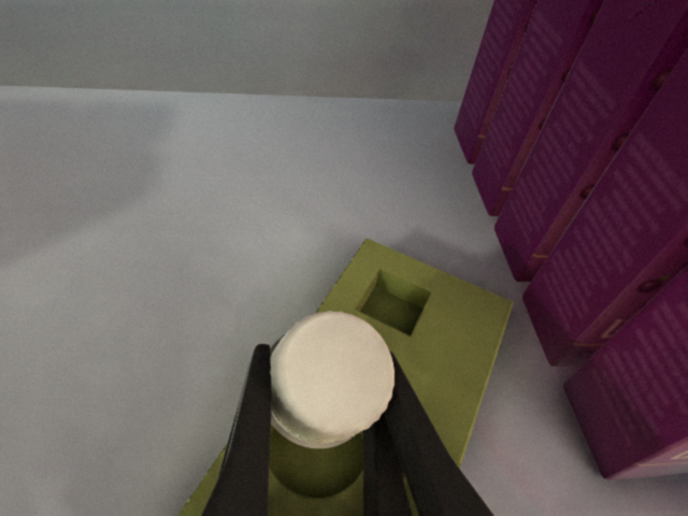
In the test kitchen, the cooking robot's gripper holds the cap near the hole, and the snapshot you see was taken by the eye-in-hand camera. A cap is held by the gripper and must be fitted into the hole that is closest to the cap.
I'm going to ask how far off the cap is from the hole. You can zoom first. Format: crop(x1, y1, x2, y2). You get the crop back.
crop(200, 236, 480, 516)
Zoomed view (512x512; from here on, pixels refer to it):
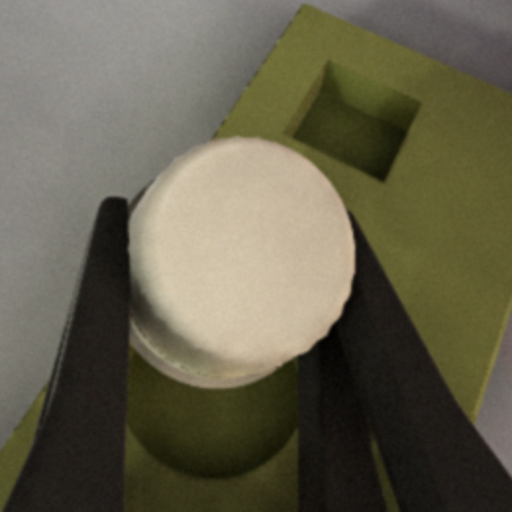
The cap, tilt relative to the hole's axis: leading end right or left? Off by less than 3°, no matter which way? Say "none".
left
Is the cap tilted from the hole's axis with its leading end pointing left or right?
left
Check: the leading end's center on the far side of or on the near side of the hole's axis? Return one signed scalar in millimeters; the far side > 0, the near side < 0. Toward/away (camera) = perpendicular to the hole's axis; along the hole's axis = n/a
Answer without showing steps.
+4.6
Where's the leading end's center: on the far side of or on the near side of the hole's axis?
far side
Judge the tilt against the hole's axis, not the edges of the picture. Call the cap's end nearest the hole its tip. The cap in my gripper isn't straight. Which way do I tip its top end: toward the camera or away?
Away from the camera.
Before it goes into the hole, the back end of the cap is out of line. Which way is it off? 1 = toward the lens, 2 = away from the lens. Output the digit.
1
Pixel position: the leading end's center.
(215, 270)
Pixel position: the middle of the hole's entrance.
(214, 372)
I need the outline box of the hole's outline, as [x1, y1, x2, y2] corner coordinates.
[117, 280, 310, 478]
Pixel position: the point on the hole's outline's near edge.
(202, 478)
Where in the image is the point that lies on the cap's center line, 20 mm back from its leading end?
(253, 242)
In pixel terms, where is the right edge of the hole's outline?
(310, 382)
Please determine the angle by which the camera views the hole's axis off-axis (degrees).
18°
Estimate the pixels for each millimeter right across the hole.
5.7
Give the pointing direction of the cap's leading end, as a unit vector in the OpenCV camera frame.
[-0.30, 0.42, 0.86]
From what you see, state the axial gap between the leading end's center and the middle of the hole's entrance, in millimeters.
30.6 mm
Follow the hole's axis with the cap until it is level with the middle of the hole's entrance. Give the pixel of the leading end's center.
(207, 344)
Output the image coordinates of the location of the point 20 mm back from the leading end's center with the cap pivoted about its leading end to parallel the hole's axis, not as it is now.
(222, 205)
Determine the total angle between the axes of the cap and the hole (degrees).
18°
